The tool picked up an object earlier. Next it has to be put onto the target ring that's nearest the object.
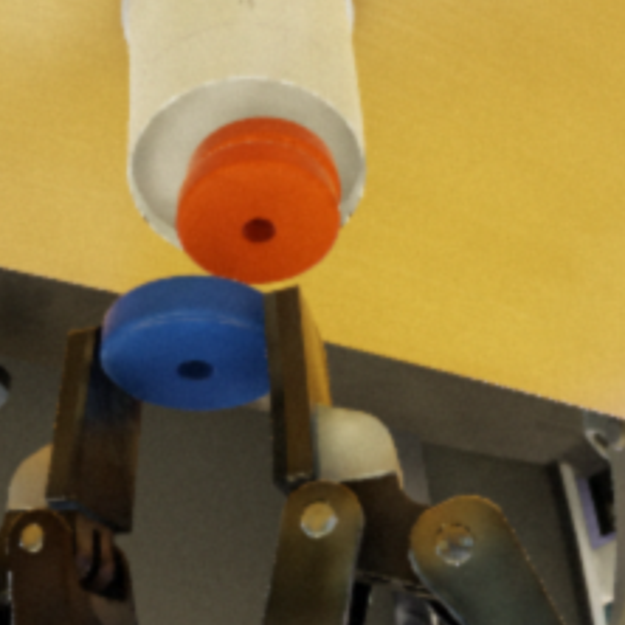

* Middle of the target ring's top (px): [258, 231]
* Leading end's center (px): [196, 328]
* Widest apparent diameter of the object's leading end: 184 px
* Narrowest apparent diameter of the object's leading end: 103 px
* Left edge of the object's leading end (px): [105, 329]
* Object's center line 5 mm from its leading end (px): [196, 349]
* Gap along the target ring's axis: 25 mm
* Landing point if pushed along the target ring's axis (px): [199, 243]
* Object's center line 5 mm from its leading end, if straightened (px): [195, 348]

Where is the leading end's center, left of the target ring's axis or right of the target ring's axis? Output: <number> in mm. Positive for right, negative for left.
-13

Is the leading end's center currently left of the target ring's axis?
Yes

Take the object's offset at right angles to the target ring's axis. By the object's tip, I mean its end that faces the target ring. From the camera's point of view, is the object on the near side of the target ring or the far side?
The far side.

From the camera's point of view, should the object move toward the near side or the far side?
Toward the near side.

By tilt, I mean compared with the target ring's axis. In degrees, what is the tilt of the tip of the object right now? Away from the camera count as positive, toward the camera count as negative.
-5°

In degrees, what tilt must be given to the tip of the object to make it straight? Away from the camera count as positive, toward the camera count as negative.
+5°
